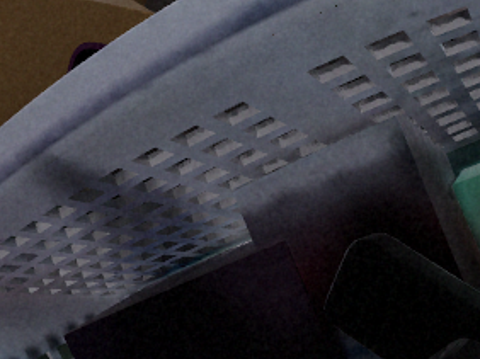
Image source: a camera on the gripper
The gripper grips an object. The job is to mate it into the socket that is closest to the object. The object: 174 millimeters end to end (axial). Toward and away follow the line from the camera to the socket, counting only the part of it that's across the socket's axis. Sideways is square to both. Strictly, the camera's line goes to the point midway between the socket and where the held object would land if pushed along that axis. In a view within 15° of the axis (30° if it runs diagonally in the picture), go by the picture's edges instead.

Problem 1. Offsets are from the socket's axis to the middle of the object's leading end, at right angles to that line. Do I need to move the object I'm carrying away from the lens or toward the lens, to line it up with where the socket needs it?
I need to move it away from the lens.

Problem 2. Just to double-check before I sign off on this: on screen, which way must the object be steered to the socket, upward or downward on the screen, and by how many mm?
Downward, 1.7 mm

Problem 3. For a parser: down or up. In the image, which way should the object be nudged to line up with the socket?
down
